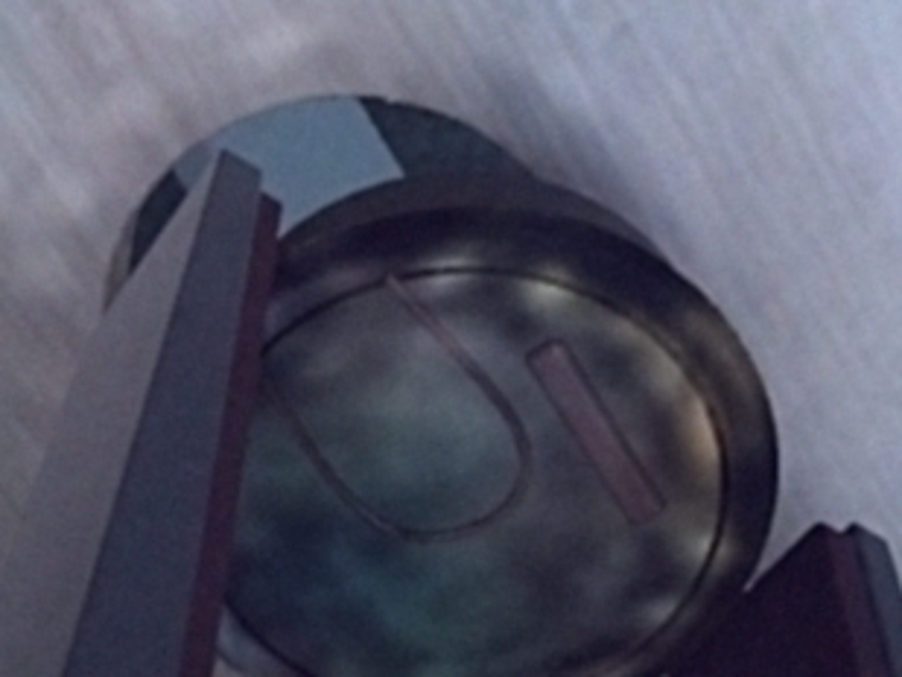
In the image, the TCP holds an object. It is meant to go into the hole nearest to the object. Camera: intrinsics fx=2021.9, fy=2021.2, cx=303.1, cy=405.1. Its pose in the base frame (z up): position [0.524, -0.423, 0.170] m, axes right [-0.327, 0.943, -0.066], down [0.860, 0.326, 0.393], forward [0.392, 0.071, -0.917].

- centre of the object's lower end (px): (456, 403)
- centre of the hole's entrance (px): (349, 340)
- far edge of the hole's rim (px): (338, 561)
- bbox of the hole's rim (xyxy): [105, 100, 595, 558]
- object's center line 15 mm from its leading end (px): (467, 501)
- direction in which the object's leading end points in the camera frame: [0.01, -0.51, 0.86]
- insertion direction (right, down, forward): [0.07, -0.39, 0.92]
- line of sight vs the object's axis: 31°
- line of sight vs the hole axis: 21°
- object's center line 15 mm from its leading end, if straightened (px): (457, 480)
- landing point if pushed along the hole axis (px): (456, 336)

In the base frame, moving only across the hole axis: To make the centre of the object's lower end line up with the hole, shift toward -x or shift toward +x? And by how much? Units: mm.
+x, 4 mm

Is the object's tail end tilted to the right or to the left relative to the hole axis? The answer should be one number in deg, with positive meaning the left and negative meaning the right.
-3

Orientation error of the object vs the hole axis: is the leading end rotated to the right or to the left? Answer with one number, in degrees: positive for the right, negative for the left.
-3

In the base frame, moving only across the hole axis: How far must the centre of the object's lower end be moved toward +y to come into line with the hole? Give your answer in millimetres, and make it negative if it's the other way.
-9

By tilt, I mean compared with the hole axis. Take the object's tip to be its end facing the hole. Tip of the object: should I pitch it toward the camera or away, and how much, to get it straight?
Away, 7°

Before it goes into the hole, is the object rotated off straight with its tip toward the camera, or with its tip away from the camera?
It's rotated with its tip toward the camera.

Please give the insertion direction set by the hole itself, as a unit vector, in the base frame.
[0.00, 0.00, -1.00]

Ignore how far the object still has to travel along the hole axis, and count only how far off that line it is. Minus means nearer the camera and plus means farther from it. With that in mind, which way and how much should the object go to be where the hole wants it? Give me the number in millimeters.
+1 mm

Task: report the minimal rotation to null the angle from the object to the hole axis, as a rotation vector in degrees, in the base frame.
[5, -6, 0]
